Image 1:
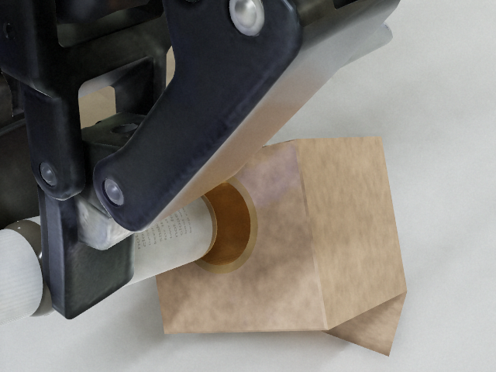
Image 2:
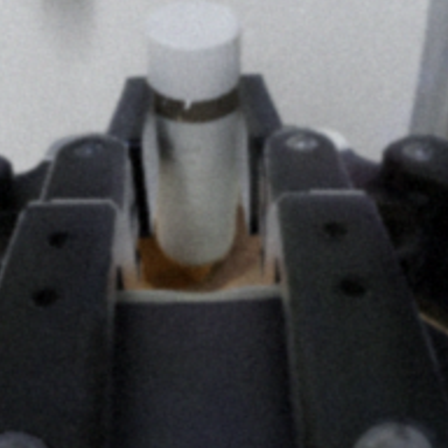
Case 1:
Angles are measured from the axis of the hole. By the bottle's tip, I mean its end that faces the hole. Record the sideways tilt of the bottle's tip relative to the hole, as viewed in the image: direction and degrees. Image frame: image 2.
Right, 2°

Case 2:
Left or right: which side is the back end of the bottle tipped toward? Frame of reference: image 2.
Left

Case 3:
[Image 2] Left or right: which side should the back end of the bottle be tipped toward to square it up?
Right

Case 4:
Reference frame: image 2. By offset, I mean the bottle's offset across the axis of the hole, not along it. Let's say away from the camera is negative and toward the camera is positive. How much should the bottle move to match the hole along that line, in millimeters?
+3.9 mm

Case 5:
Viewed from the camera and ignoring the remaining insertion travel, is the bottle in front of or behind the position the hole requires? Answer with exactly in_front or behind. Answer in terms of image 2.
behind

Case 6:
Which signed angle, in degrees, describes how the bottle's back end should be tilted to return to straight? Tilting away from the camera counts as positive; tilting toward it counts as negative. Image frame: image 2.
-4°

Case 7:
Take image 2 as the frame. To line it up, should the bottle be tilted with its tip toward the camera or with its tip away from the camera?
Tilt it 4° with its tip away from the camera.

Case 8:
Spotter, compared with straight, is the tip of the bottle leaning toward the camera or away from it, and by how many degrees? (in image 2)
Toward the camera, 4°

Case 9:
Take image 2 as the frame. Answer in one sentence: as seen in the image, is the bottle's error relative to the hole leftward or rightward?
Its error is rightward.

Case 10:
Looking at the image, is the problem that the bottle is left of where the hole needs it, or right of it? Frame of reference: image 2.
It's right of it.
